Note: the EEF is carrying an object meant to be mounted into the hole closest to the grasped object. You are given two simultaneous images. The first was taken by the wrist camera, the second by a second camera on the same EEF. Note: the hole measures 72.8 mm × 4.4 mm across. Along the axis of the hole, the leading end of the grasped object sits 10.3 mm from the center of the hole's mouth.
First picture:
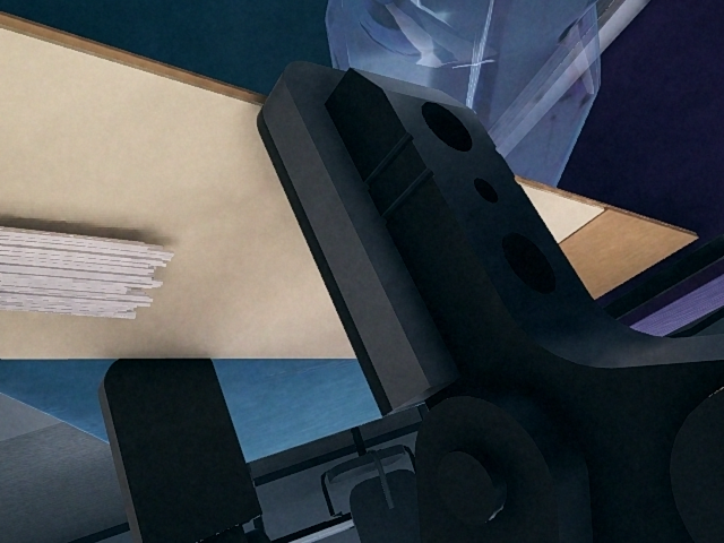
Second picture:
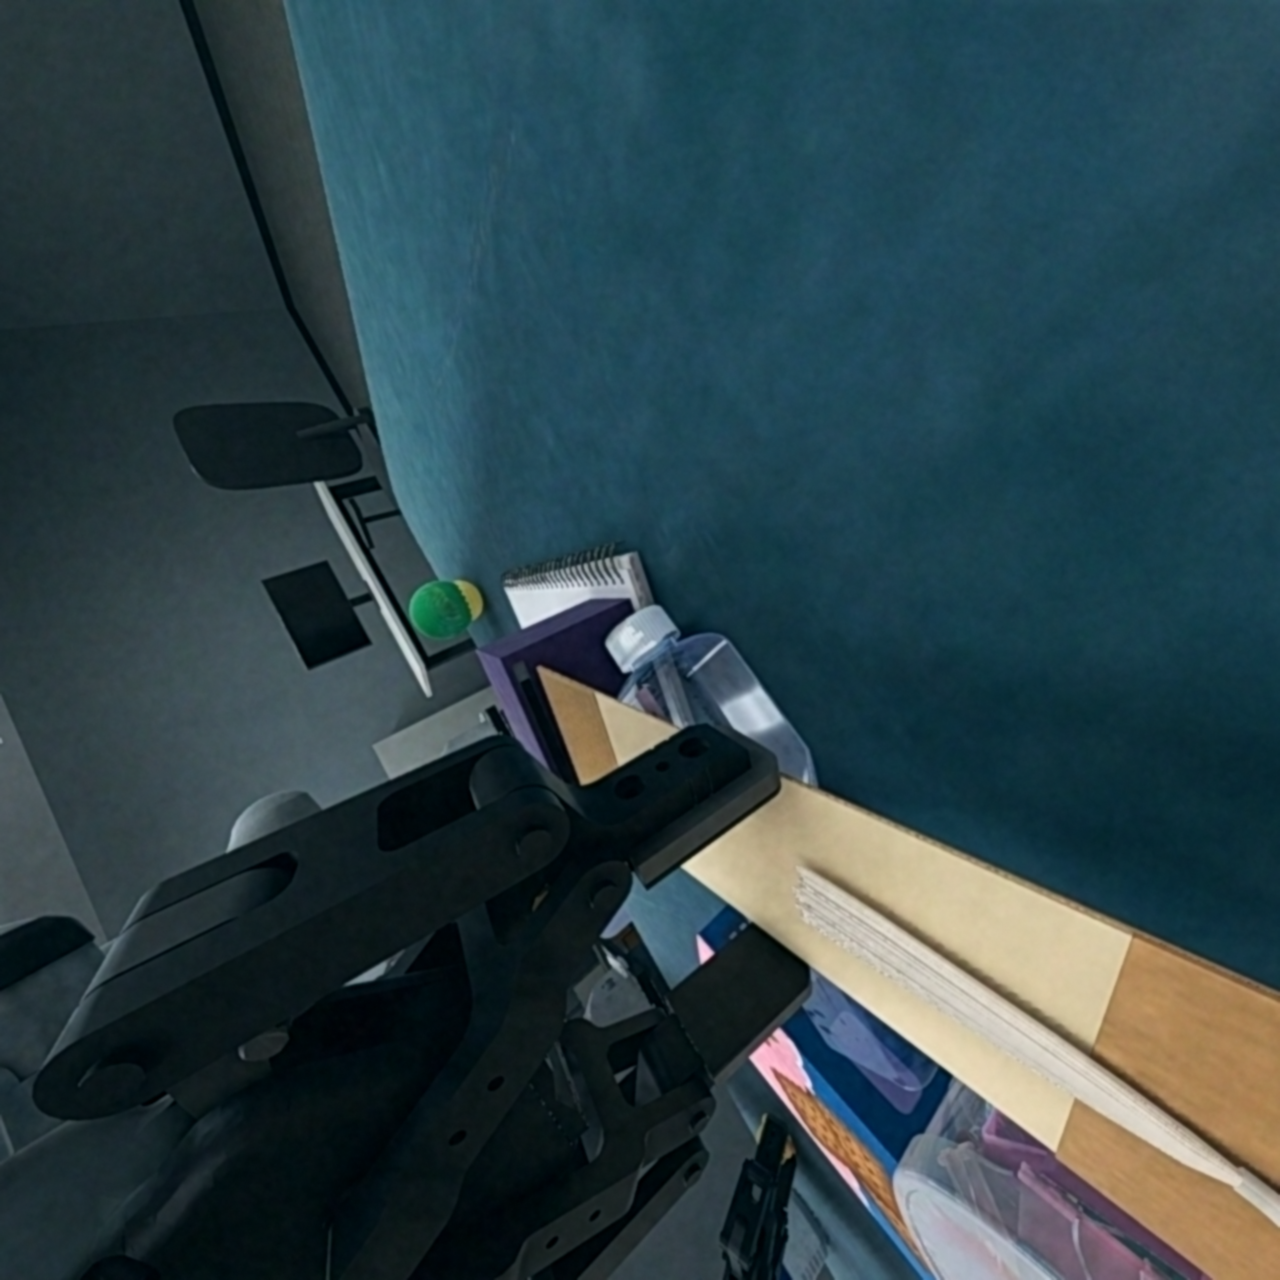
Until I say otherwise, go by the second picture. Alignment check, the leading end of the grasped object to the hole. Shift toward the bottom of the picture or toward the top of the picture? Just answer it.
down
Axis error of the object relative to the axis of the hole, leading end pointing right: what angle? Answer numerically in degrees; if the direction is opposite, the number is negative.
-8
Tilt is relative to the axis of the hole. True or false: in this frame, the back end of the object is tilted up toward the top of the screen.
False
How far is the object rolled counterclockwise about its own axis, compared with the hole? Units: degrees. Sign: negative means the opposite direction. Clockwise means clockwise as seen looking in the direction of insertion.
1
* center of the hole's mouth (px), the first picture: [635, 297]
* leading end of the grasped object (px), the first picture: [581, 305]
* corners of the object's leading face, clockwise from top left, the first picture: [493, 354], [697, 233], [700, 238], [495, 359]
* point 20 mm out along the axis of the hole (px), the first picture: [590, 304]
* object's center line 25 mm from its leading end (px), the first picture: [528, 298]
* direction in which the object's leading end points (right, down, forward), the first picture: [0.79, 0.10, 0.61]
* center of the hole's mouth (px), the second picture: [554, 749]
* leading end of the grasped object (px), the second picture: [563, 733]
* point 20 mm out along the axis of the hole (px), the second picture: [572, 762]
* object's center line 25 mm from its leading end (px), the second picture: [595, 754]
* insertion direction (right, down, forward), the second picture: [-0.53, -0.07, 0.84]
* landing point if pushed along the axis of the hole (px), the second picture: [554, 728]
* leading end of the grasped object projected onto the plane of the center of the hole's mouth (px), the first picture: [603, 302]
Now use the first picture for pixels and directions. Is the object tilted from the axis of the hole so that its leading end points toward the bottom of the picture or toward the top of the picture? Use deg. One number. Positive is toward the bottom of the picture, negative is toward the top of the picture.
8
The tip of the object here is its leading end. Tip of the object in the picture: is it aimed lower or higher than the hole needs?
lower
